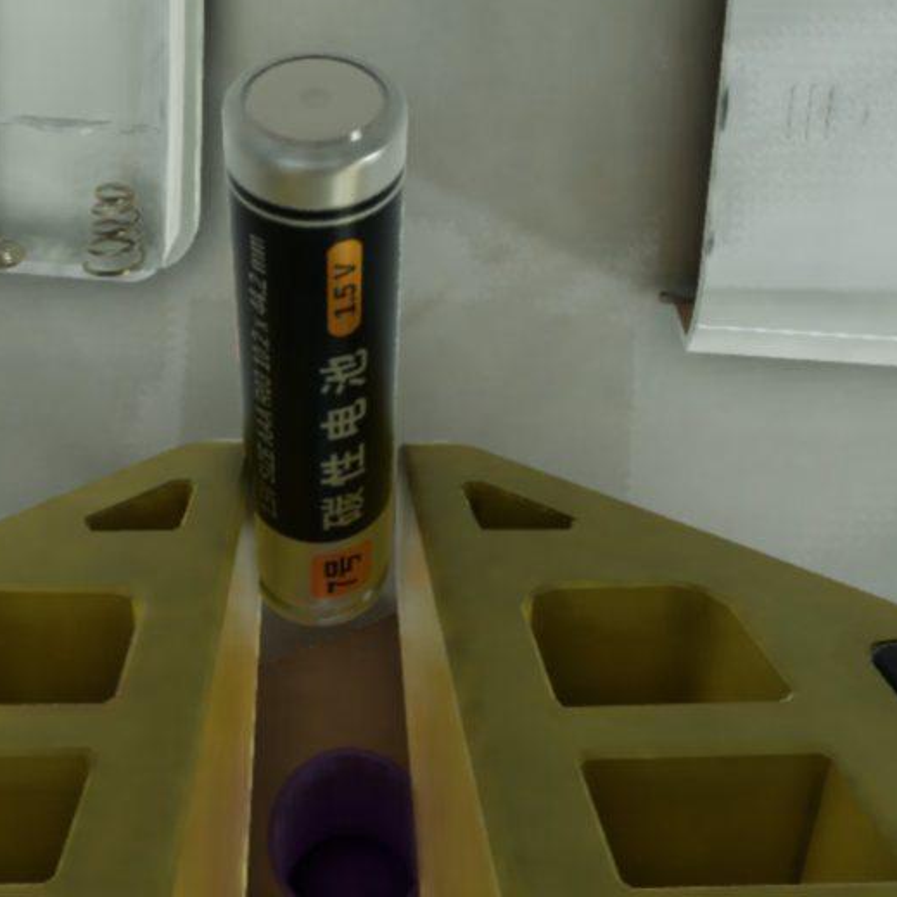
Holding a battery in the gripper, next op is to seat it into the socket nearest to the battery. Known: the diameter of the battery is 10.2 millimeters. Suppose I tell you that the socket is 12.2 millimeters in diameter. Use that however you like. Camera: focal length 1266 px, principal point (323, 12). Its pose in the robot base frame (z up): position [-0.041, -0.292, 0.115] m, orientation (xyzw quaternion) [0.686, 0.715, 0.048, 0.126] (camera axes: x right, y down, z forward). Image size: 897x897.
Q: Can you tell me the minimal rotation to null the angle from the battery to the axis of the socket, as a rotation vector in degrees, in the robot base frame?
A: [0, 1, 0]

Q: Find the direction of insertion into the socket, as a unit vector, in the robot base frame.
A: [0.94, 0.00, -0.35]

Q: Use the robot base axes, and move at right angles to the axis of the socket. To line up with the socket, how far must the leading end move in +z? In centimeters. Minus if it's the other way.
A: +0.68

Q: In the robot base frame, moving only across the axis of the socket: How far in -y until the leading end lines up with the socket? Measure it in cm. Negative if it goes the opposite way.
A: -0.29

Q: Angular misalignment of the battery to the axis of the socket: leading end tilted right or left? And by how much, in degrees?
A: 0°

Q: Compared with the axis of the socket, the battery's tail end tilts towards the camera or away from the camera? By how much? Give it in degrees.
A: Away, 1°

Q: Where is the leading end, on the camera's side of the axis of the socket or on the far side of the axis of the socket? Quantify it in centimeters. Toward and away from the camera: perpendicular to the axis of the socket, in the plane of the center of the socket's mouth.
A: Far side, 0.76 cm

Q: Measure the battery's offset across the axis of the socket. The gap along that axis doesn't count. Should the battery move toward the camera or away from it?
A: toward

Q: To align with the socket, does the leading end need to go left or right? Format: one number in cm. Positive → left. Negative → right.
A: -0.20

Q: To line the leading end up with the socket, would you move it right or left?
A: Right

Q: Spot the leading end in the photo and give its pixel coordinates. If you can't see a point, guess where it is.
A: (320, 573)

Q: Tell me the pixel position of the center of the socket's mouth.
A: (350, 834)

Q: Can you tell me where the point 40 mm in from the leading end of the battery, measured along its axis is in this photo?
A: (315, 161)

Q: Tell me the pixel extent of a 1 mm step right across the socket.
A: 12.4

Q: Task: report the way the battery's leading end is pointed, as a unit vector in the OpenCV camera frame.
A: [0.01, 0.83, 0.56]

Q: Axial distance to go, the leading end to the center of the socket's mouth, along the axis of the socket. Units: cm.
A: 2.46 cm

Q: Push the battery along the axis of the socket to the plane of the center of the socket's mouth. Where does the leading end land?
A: (325, 736)
